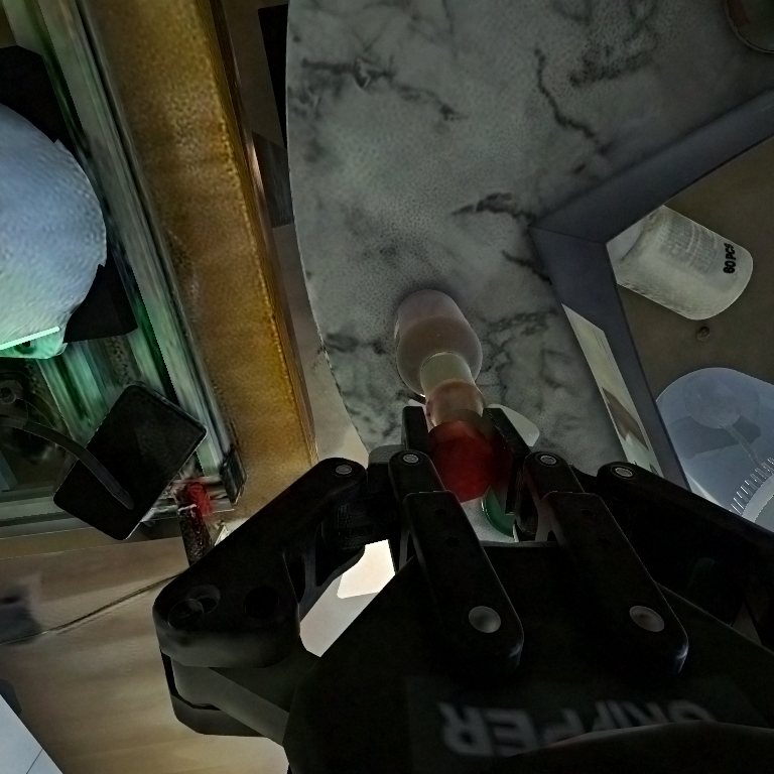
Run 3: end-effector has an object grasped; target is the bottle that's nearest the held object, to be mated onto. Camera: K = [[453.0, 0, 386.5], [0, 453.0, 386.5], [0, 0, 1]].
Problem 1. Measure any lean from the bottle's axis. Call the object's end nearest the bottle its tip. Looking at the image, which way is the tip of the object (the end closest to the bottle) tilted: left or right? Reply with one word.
left
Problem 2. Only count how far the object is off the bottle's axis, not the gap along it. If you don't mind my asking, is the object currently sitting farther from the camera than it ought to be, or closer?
closer
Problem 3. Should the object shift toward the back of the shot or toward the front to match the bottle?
Toward the back
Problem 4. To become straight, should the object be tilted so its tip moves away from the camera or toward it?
It should be tilted so its tip moves toward the camera.
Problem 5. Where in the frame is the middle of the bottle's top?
(462, 429)
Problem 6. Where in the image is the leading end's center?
(453, 452)
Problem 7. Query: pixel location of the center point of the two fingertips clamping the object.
(448, 430)
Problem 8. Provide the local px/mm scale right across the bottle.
2.5
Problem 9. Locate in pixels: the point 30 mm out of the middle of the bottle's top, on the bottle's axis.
(476, 471)
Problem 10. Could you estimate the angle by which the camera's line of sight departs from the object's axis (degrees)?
27°
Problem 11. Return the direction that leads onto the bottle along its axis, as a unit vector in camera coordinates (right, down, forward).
[0.00, -0.38, 0.92]
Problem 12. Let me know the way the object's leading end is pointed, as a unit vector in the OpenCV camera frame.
[-0.03, -0.29, 0.96]
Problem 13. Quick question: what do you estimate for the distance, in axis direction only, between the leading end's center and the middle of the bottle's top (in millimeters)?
18.4 mm
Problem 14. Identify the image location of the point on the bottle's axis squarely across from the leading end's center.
(470, 453)
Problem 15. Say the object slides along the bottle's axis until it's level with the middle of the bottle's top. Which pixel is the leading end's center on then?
(447, 428)
